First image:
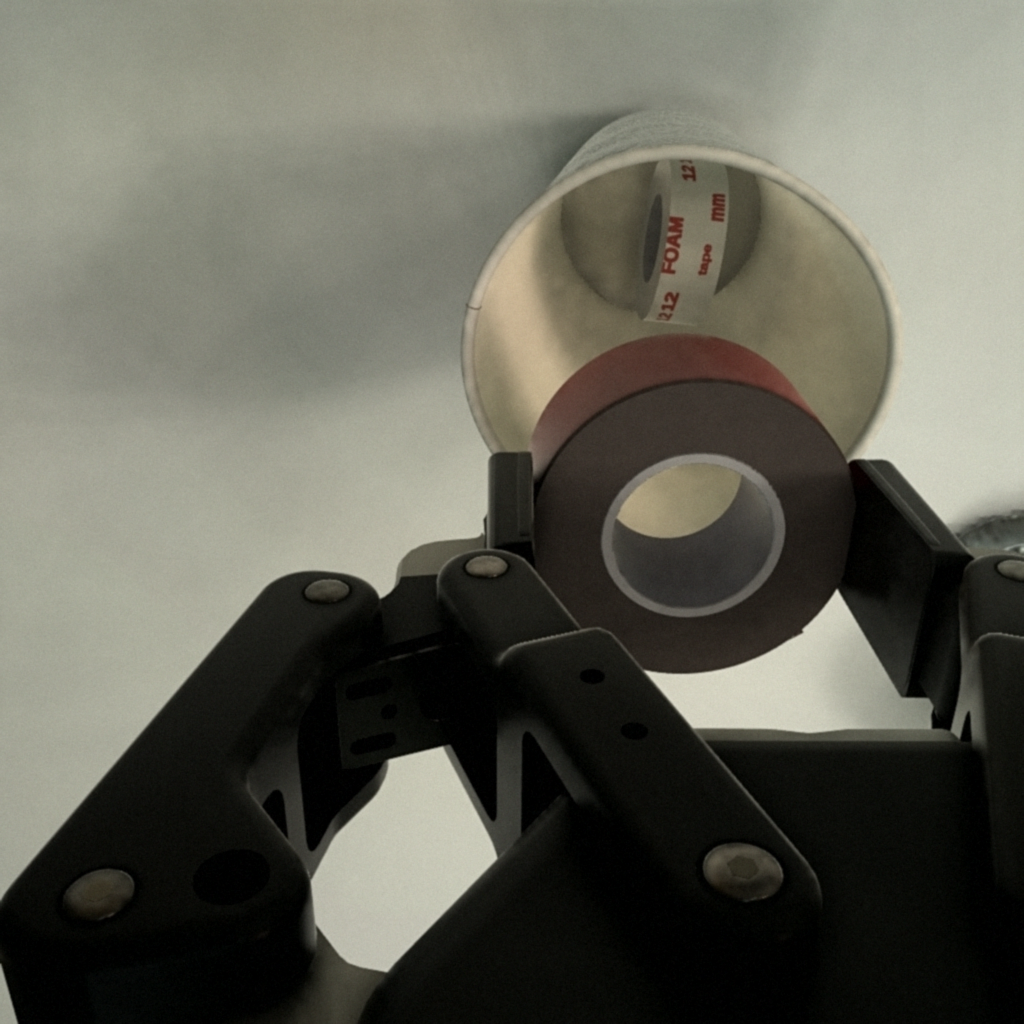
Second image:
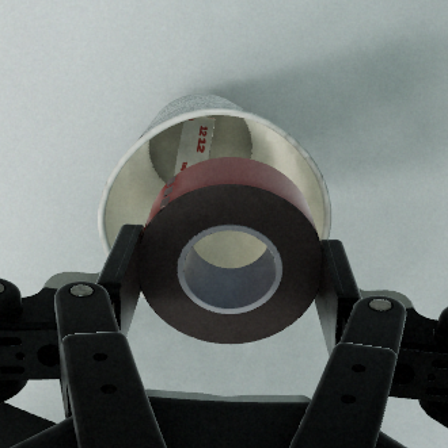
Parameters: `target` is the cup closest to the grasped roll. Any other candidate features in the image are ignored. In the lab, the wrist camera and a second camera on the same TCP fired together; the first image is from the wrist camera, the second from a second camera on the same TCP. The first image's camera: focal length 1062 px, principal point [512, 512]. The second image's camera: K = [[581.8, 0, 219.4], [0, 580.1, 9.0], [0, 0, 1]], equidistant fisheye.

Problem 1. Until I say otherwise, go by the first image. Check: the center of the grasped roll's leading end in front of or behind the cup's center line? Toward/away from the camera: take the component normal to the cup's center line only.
behind
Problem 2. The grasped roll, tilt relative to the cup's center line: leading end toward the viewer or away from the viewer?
away
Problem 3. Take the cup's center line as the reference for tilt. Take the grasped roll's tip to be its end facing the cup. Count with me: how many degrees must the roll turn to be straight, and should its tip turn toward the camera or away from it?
3 degrees, toward the camera.
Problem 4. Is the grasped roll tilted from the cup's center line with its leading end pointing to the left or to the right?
left
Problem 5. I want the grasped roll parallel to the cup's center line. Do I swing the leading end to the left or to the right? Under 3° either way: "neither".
right
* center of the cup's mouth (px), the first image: [676, 368]
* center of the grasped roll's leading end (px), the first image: [671, 475]
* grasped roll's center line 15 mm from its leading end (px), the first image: [684, 511]
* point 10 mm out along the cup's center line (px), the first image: [678, 387]
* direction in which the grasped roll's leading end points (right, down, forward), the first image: [0.00, -0.43, 0.90]
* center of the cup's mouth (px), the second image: [216, 223]
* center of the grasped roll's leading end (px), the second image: [229, 233]
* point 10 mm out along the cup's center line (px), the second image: [218, 232]
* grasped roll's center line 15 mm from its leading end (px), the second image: [229, 254]
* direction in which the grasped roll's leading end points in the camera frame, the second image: [0.02, -0.05, 1.00]
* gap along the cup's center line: 31.9 mm
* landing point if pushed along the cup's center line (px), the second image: [221, 202]
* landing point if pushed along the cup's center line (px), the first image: [666, 406]
